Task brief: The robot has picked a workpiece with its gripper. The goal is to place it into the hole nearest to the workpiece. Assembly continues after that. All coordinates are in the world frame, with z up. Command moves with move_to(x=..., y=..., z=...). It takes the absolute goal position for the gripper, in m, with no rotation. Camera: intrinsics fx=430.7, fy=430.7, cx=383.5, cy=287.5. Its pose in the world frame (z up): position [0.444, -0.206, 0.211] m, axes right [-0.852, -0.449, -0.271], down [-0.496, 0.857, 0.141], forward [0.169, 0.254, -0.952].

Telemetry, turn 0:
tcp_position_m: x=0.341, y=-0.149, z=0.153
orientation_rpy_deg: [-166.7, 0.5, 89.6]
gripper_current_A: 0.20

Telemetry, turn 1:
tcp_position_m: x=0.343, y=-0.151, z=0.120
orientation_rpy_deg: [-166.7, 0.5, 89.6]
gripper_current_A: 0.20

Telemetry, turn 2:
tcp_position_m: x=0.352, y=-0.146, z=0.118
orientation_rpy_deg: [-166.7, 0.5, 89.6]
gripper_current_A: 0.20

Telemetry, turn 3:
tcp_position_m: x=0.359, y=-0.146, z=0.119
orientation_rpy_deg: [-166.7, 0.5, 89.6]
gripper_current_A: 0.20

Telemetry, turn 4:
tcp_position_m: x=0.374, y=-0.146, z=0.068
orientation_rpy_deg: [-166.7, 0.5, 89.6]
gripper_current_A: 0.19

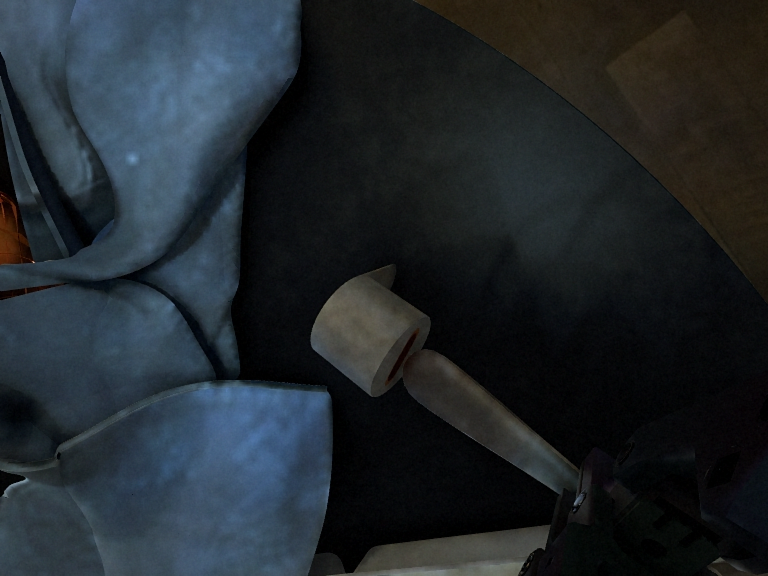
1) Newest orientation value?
[-166.7, 0.5, 89.6]

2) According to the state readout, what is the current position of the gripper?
x=0.374, y=-0.146, z=0.068
